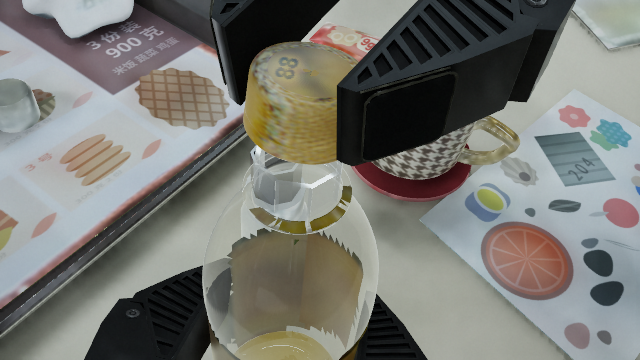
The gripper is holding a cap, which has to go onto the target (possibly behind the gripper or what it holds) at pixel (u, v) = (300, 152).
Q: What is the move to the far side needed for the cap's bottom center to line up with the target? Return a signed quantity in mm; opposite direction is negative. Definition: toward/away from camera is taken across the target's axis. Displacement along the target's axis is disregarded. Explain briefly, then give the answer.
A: Bottom at (302, 126), target at (300, 152)
Gap along the axis ≈ 9.7 mm
Pushed straight on, it lands at (300, 151)
Its miss has a component of 0.8 px to the far side
Scale that way ≈ 2.72 px/mm
Offset = 0.8 / 2.72 = 0.3 mm
=> -0.3
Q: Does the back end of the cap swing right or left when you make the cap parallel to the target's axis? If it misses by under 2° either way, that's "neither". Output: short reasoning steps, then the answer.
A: Bottom at (302, 126)
10 mm back along its center line: (308, 94)
If it were straight, that would be at (305, 97)
The difference has a component of 3.1 px right
At about 4.06 px/mm, that's 3.1 / 4.06 = 0.8 mm
Its back end leans asin(0.8 / 10) = 5° that way, so its bottom points left
=> left
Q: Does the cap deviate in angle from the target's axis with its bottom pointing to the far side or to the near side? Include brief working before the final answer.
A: If it were straight, the cap would be seen about 45° from end-on
It's seen about 53° from end-on
Its back end leans 53 - 45 = 8° to the far side, so its bottom points to the near side
=> near side
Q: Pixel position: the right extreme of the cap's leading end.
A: (361, 134)
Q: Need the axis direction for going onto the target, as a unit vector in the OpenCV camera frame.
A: [-0.08, 0.64, 0.76]
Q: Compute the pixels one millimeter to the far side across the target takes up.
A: 2.7
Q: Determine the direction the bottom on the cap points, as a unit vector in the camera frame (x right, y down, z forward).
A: [-0.16, 0.73, 0.66]
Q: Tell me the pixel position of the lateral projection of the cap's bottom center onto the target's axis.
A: (302, 126)
